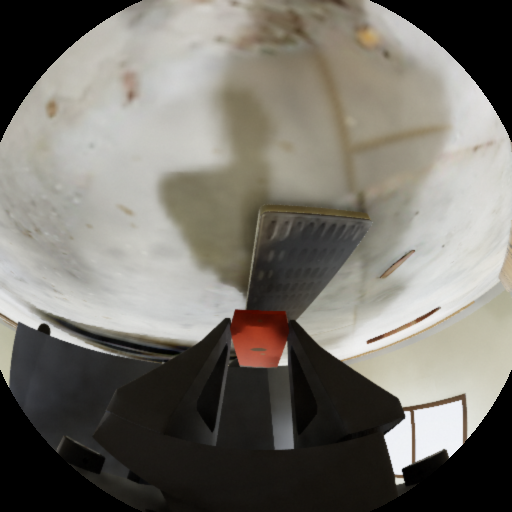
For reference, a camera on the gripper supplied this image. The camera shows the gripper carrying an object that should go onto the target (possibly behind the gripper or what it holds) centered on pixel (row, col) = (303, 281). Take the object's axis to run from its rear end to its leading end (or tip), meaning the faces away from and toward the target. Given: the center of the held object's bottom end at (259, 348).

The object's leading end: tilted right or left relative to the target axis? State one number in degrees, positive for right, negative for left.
6

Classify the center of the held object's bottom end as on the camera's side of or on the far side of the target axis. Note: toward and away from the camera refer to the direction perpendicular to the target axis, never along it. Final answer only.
far side

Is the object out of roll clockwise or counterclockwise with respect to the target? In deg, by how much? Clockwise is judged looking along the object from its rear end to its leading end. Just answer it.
6 degrees counterclockwise

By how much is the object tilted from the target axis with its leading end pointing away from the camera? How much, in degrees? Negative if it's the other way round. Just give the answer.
12

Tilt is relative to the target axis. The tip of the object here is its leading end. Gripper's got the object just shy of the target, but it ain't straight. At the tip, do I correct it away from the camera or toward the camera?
Toward
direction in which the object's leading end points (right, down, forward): [0.05, -0.67, 0.74]
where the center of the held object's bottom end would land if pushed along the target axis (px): (256, 310)
